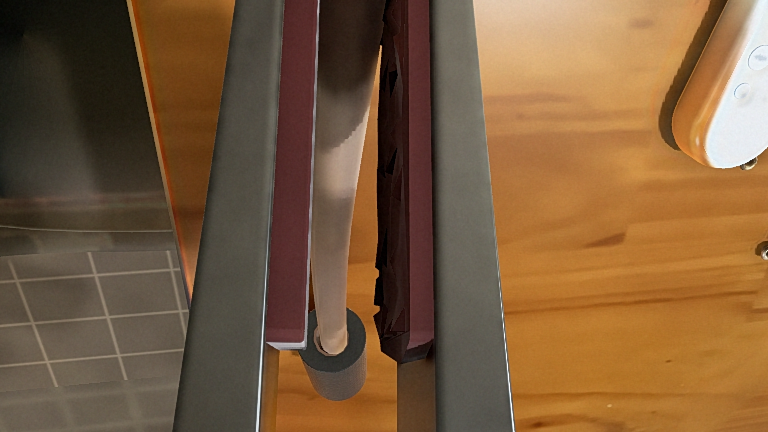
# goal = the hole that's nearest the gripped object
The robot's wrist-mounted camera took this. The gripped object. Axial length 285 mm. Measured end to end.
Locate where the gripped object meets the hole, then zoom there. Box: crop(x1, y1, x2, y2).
crop(270, 280, 410, 420)
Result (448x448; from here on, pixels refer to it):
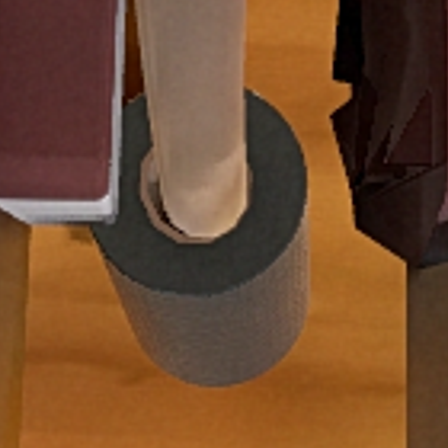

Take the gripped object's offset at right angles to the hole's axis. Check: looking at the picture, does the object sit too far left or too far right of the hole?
Too far right

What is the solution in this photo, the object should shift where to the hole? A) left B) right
A

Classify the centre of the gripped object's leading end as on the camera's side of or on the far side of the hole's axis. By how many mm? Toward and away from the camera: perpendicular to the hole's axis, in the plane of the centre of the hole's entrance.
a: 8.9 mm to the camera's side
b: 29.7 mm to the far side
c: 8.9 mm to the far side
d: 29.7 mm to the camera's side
a

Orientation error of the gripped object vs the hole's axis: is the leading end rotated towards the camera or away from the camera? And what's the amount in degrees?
Away, 2 degrees

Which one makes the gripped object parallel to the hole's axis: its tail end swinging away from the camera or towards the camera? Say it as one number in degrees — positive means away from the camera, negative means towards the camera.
2

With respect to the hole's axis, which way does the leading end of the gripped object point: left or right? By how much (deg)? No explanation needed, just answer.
Left, 2 degrees

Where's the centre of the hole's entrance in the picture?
(195,183)

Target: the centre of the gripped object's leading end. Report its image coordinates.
(204,195)

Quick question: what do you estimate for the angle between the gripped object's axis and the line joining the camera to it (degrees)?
15 degrees

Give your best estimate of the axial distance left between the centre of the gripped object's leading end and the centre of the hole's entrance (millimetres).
24.7 mm

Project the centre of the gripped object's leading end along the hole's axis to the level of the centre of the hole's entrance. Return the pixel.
(216,256)
